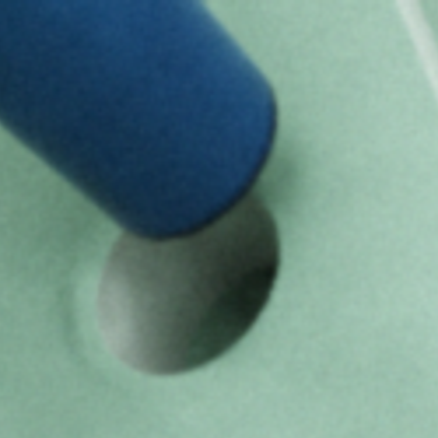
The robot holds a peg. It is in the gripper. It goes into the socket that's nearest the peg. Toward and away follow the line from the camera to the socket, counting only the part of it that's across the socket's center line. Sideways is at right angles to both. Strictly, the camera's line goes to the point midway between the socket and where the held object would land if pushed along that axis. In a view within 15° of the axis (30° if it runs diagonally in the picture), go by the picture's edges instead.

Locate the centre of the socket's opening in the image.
(184, 275)

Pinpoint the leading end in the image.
(189, 148)

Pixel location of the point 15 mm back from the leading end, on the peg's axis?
(67, 27)

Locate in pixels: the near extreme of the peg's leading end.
(246, 201)

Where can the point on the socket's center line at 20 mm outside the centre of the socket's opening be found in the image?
(25, 135)

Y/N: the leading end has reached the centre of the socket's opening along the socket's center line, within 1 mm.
no

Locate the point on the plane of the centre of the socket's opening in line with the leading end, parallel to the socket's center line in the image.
(227, 188)

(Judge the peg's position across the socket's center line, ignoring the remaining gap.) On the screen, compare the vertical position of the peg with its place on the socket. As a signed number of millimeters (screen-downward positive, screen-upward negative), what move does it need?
+7 mm

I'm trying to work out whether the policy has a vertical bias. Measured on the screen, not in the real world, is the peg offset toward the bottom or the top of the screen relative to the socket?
Top
